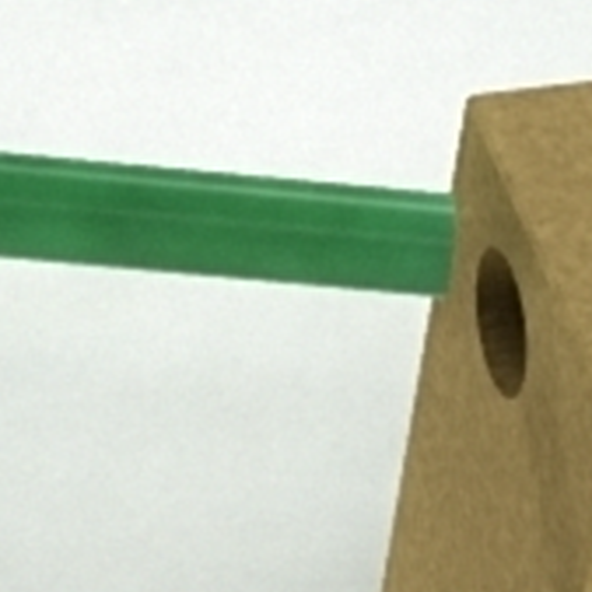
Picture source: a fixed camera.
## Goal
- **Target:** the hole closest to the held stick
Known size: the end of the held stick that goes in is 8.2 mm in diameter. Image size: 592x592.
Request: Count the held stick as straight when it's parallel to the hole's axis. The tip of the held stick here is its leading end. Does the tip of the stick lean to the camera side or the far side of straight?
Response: It leans to the camera side, by 11°.

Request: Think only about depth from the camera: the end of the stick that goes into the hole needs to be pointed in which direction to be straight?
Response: Away from the camera

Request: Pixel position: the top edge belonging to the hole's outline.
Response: [490, 245]

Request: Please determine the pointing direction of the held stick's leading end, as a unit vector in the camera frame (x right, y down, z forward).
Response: [1.00, 0.09, 0.05]

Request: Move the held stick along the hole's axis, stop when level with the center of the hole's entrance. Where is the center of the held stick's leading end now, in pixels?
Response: [505, 238]

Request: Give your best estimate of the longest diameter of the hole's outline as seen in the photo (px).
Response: 155 px

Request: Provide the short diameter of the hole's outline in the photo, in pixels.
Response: 47 px

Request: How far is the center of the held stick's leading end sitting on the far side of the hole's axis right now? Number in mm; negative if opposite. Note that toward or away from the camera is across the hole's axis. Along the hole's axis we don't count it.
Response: -4.1

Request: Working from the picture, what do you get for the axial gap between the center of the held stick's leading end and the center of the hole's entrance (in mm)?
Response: 4.6 mm

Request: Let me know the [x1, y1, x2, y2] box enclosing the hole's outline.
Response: [475, 246, 527, 399]

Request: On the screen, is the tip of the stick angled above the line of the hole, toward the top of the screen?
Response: No

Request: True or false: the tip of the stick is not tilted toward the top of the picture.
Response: True

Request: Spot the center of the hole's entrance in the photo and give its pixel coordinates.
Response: [500, 322]

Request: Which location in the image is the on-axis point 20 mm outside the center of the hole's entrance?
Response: [252, 356]

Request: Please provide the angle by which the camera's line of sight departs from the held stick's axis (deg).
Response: 84°

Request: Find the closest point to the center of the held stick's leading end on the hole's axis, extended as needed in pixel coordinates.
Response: [444, 330]

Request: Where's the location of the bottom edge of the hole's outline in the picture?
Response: [511, 400]

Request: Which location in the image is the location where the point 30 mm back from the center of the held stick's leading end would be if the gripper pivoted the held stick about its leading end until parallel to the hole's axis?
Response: [62, 295]

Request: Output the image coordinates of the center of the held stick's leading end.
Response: [448, 245]

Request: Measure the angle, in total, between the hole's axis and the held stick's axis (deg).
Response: 16°
